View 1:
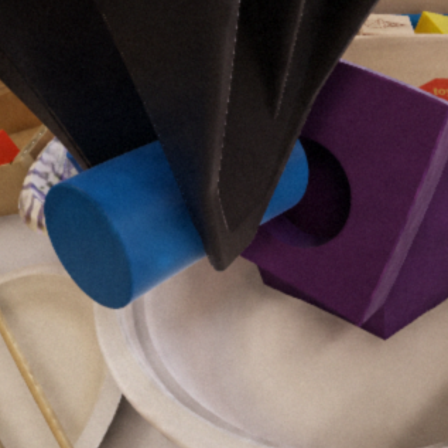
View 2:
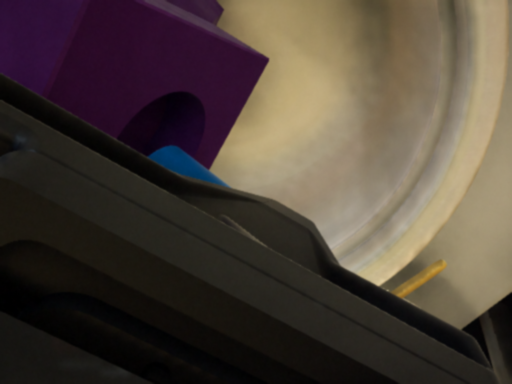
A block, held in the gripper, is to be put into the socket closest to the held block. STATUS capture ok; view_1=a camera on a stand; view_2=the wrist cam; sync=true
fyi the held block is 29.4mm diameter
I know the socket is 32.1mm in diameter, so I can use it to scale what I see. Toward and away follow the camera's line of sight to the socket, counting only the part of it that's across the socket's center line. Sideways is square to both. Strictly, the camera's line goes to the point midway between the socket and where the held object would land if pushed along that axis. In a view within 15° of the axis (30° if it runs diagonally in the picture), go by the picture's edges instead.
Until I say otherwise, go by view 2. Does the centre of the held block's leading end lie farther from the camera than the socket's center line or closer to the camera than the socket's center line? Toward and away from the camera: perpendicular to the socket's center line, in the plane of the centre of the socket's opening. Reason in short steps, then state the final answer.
View 2: leading end at [138, 196], socket at [158, 151]
View 1: leading end at [262, 161], socket at [296, 192]
Let g be the gap along the axis, d the offset away from view 2's camera, and s the offset downward in view 2
s ≈ 11.2 mm
In view 2 it looks 2.8 mm out along the axis: 0.84 g + 0.54 d - 0.03 s = 2.8
In view 1 it looks -10.9 mm across the axis (down is positive): 0.47 d - 0.88 s = -10.9
Solving: g = 5.2 mm, d = -2.2 mm
Answer: closer

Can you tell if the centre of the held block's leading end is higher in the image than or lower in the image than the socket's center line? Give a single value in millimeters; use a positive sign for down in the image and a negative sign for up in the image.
11.2

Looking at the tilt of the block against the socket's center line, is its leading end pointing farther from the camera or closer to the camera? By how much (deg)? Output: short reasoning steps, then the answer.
Leading end at [138, 196]
10 mm back along its center line: [170, 222]
If it were straight, that would be at [167, 220]
The difference has a component of 4.5 px farther from the camera
At about 2.05 px/mm, that's 4.5 / 2.05 = 2.2 mm
Its rear end leans asin(2.2 / 10) = 13° that way, so its leading end points closer to the camera
Answer: 13 degrees closer

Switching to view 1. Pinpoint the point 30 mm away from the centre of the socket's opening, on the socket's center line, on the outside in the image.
[235, 212]

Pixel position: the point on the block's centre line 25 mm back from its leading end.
[199, 189]

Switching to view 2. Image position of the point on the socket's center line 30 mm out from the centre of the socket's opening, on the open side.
[250, 222]

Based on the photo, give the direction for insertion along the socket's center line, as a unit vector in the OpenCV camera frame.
[-0.74, -0.55, 0.38]

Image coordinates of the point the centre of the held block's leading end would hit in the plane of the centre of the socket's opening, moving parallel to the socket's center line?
[123, 184]

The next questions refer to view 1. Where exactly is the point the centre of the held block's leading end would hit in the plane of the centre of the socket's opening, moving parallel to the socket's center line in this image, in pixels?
[272, 159]
